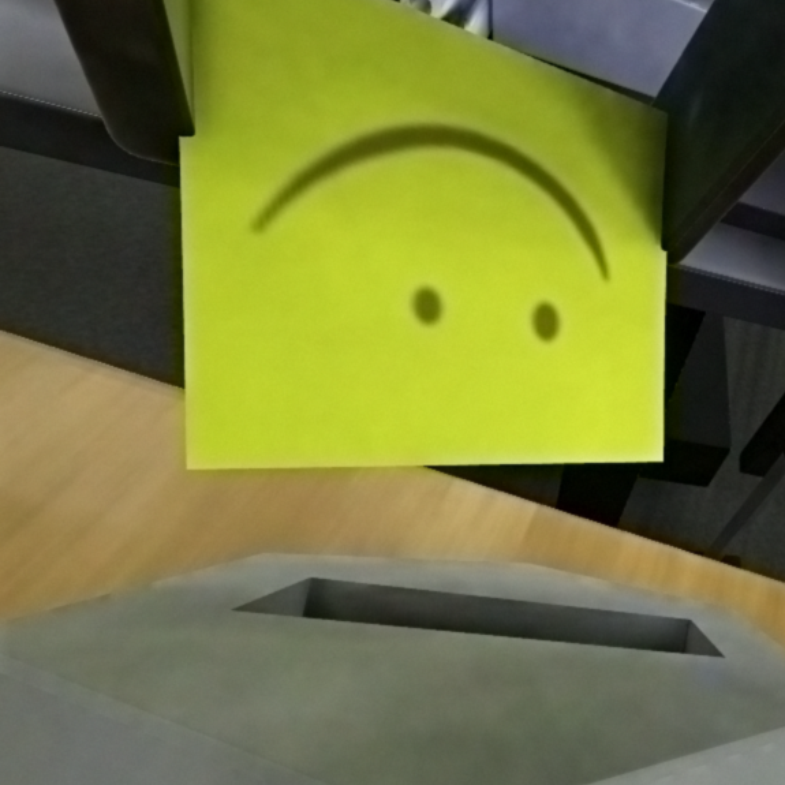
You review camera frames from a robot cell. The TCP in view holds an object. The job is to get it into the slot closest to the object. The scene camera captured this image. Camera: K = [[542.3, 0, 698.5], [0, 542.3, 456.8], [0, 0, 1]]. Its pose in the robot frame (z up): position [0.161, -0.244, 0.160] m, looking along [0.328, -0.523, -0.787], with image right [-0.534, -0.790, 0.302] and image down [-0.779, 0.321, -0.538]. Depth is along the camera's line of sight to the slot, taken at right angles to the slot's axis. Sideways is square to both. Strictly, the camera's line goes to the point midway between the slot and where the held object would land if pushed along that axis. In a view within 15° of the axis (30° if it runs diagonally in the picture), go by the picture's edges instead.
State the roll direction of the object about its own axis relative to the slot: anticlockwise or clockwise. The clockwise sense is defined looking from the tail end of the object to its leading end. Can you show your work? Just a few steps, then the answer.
Across its leading end, its midline runs from (202, 466) to (637, 460)
Matched to the slot, that would run from (234, 463) to (657, 462)
So it's rolled about 21° anticlockwise
=> Anticlockwise

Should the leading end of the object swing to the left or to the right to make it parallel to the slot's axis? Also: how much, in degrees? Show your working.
Leading end at (464, 462)
30 mm back along its center line: (463, 234)
If it were straight, that would be at (507, 247)
The difference has a component of 45.2 px to the left
At about 8.19 px/mm, that's 45.2 / 8.19 = 5.5 mm
Its tail end leans asin(5.5 / 30) = 11° that way, so its leading end points to the right
=> Left, 11°

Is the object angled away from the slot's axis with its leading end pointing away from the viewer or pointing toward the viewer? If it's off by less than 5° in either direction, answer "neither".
neither

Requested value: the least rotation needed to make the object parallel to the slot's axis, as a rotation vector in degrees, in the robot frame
[6, 0, -9]

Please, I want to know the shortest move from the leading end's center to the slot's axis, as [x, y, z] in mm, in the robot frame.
[-6.0, -7.4, 1.2]

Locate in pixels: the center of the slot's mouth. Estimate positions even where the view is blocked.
(510, 615)

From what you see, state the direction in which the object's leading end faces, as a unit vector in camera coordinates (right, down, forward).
[-0.01, 1.00, 0.02]

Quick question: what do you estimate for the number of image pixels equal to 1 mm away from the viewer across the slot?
2.0

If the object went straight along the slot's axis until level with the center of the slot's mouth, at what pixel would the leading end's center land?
(435, 605)
